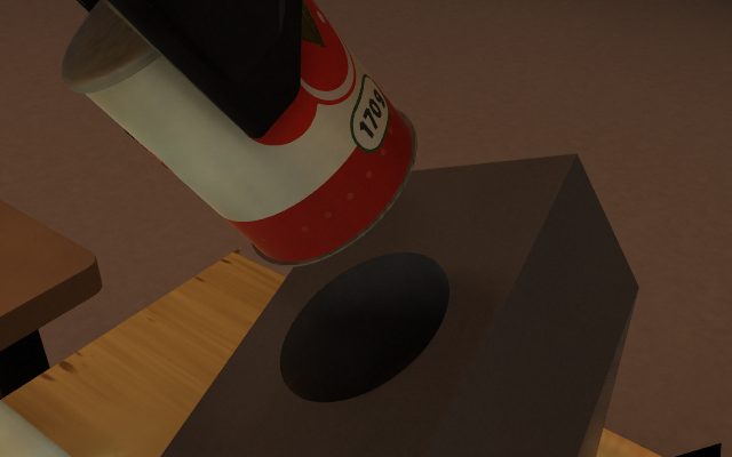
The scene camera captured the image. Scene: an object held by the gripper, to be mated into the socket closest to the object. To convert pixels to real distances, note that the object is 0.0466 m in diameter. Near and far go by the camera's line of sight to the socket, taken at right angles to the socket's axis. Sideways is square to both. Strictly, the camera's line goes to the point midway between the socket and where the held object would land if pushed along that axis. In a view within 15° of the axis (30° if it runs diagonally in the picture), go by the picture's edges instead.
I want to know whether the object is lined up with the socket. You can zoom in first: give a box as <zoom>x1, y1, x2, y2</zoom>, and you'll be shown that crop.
<zoom>200, 17, 640, 457</zoom>
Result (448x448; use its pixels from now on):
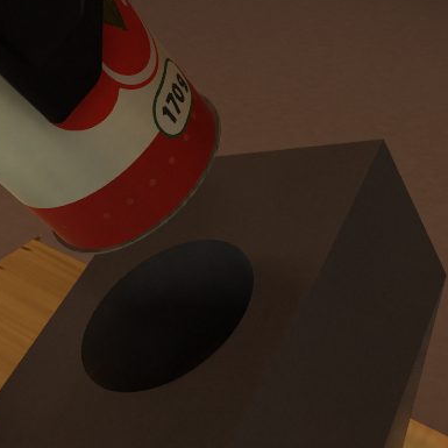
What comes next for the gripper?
Tilt the object's back end 7 degrees right and 8 degrees away from the camera, pivoting on its leading end. Shift the object 13 mm left and 4 mm toward the camera. Then push it straight in.
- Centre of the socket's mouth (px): x=164, y=310
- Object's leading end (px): x=131, y=168
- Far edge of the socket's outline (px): x=135, y=266
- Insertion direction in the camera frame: [0.49, 0.71, 0.51]
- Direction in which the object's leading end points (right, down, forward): [0.54, 0.57, 0.62]
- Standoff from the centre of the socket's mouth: 34 mm
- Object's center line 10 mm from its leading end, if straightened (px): x=108, y=134
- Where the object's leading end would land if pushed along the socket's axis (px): x=202, y=270
